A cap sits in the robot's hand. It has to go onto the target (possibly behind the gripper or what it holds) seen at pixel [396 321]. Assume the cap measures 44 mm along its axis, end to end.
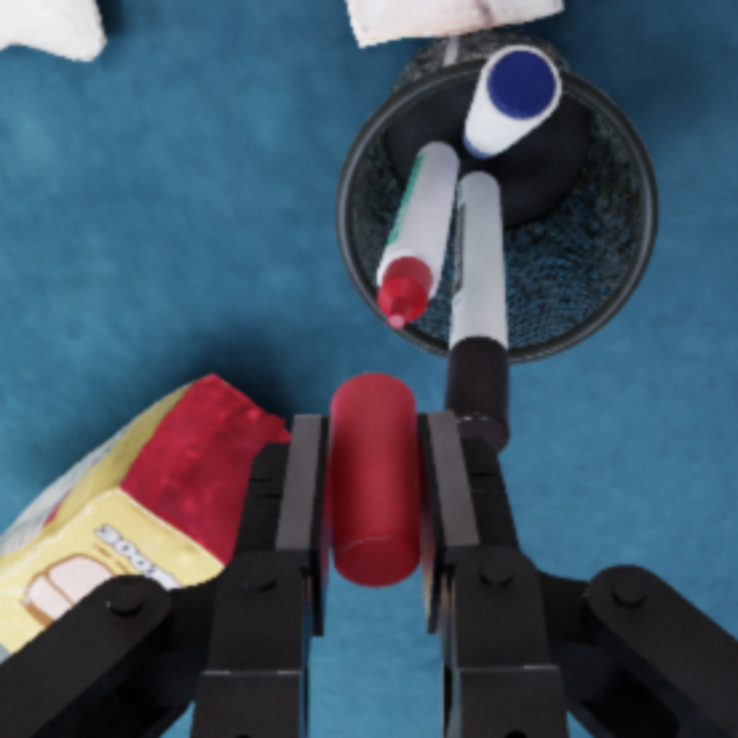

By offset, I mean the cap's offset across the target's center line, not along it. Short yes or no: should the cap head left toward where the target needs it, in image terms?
No

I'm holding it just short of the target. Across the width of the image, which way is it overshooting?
To the left.

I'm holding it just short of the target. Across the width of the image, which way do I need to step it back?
To the right.

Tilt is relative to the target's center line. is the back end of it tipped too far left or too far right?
right

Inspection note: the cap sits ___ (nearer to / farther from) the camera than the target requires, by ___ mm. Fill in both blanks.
Farther from, 6 mm

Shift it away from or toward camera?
Toward
